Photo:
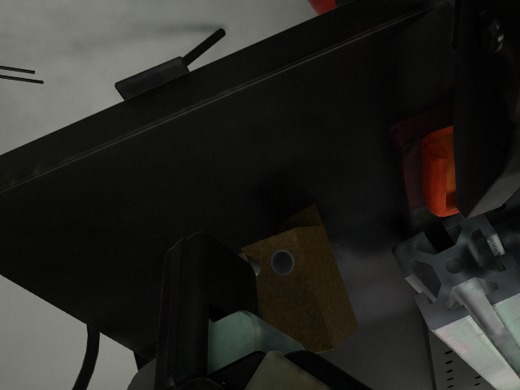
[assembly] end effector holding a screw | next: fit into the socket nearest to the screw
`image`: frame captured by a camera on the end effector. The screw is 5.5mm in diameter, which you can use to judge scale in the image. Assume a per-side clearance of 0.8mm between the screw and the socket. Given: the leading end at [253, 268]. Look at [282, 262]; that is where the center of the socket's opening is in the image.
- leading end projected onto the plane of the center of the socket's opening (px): [283, 261]
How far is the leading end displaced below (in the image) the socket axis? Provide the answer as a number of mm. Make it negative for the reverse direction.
0
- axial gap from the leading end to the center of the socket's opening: 21 mm
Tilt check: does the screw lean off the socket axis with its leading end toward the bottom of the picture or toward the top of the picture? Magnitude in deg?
Can't tell exactly from this view: somewhere between 2 deg up and 31 deg down. A closer look or another angle would help.
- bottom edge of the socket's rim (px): [285, 273]
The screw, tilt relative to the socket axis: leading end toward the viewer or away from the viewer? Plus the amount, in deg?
Hard to tell from this view: probably between 8 deg toward and 26 deg away. I'd look again from closer, or from another side.
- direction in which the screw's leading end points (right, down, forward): [0.54, 0.34, 0.77]
